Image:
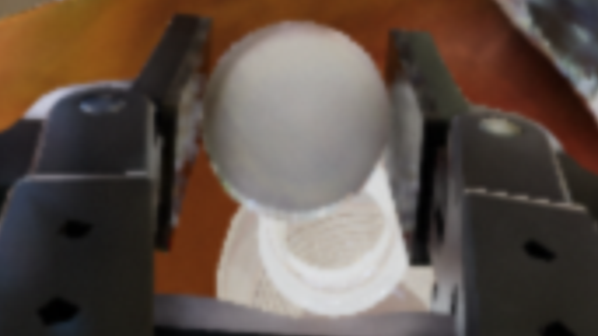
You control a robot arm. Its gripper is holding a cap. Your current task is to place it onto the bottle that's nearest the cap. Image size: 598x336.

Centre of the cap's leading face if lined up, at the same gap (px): (320, 160)
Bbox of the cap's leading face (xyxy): [205, 43, 382, 222]
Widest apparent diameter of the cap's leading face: 180 px
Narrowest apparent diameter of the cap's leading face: 176 px
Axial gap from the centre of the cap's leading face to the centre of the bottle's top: 24 mm

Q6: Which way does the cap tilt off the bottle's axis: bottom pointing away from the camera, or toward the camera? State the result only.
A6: Away
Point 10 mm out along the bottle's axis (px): (326, 188)
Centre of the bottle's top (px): (330, 206)

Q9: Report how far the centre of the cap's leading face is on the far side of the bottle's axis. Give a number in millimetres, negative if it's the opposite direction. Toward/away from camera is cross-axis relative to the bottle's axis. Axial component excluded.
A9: 7

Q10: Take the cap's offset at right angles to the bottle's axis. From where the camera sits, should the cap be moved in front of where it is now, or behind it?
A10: in front
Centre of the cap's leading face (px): (294, 128)
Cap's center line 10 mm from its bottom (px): (295, 116)

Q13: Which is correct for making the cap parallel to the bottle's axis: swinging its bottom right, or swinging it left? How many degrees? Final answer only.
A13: Right, 4.0 degrees
